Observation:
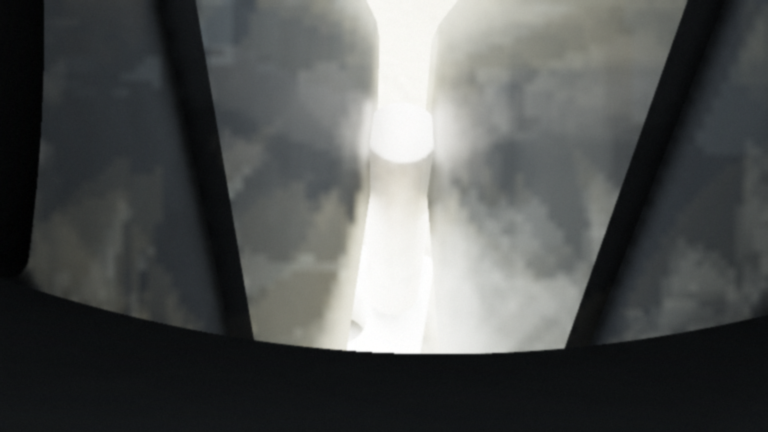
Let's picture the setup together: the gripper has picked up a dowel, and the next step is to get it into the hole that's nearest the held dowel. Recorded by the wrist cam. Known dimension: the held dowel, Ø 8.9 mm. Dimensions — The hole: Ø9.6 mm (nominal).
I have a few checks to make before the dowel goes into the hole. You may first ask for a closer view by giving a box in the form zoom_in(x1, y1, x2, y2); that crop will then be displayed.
zoom_in(280, 140, 550, 410)
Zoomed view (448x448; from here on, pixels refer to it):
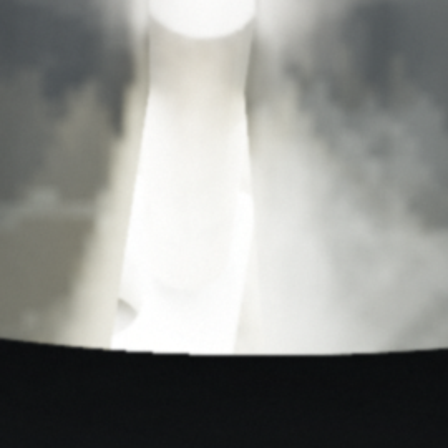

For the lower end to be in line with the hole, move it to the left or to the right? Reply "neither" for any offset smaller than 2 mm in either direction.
left

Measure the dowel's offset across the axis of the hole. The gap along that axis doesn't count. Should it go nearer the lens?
Yes

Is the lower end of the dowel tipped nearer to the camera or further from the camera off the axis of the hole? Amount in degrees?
nearer, 1°
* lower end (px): (187, 250)
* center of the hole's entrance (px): (97, 290)
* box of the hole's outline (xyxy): [47, 244, 146, 337]
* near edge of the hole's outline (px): (96, 337)
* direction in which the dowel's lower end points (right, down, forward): [-0.01, 0.48, 0.88]
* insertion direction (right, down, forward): [-0.02, 0.47, 0.88]
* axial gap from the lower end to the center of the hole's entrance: 4 mm
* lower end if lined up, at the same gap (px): (95, 277)
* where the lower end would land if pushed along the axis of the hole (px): (186, 263)
